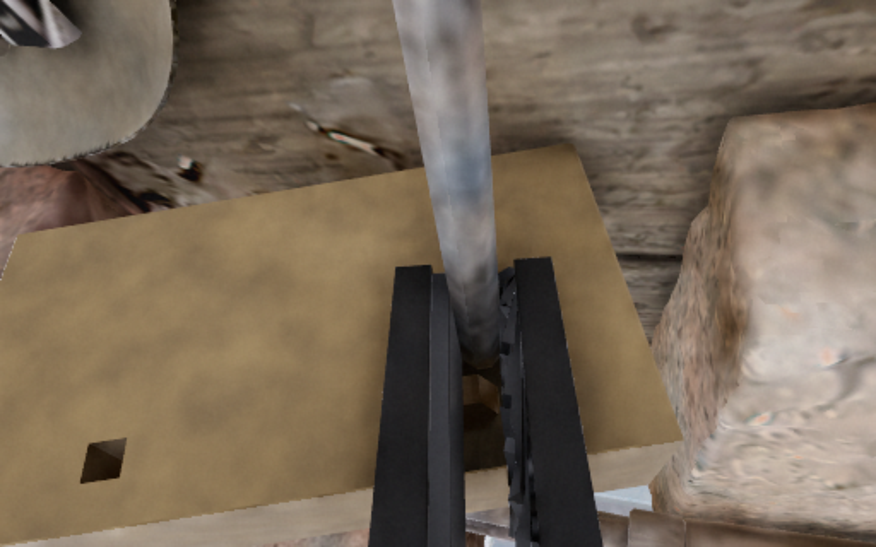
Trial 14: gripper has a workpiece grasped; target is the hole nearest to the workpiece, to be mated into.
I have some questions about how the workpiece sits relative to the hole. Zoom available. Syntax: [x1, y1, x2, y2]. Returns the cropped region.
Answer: [350, 240, 570, 460]
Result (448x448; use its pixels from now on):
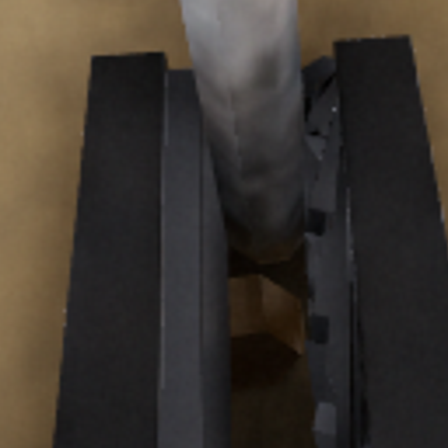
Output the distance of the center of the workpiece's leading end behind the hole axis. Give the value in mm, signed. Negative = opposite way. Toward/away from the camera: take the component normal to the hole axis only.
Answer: 9
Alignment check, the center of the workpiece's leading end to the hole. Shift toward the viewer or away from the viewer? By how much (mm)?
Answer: toward, 9 mm
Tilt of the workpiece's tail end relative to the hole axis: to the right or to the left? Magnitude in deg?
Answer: left, 1 degree
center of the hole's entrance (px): [245, 331]
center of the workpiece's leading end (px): [267, 229]
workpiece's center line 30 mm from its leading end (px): [246, 65]
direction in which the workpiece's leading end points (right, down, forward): [0.12, 0.56, 0.82]
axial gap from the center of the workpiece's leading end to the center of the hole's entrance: 5 mm
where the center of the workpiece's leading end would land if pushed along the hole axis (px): [269, 247]
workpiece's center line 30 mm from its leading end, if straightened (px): [251, 69]
